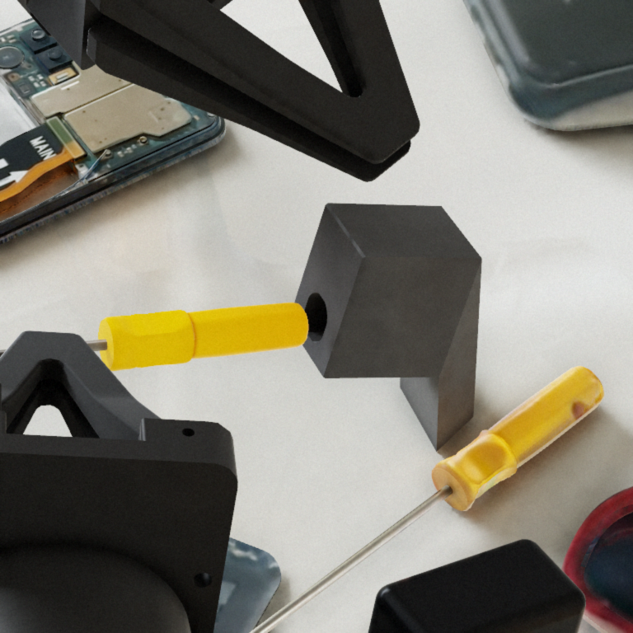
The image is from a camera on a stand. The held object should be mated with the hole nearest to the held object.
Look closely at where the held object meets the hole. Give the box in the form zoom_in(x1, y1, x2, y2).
zoom_in(120, 230, 400, 510)
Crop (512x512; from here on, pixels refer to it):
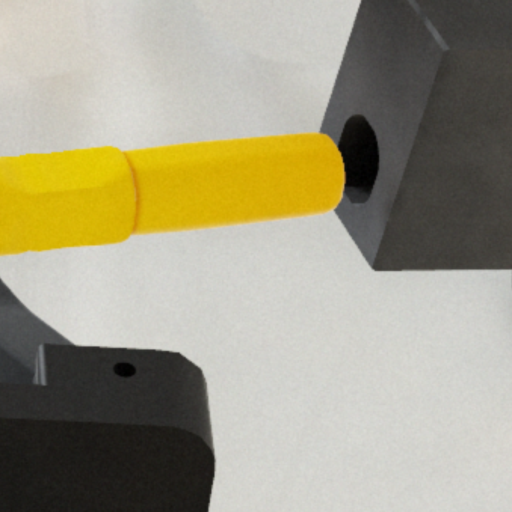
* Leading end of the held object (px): [334, 171]
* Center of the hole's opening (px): [357, 159]
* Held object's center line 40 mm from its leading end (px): [54, 201]
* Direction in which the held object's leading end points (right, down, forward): [0.92, -0.10, 0.37]
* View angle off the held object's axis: 68°
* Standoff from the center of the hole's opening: 7.6 mm
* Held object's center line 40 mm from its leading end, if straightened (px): [63, 171]
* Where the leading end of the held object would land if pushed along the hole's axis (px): [384, 171]
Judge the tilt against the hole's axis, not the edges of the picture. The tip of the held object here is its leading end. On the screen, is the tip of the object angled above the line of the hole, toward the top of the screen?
Yes
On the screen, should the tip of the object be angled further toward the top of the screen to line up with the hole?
No
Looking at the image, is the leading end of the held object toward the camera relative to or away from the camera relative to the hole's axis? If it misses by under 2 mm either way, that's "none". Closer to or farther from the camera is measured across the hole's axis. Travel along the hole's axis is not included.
Toward
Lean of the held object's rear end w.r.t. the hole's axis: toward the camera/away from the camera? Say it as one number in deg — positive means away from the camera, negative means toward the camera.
6
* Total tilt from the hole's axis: 8°
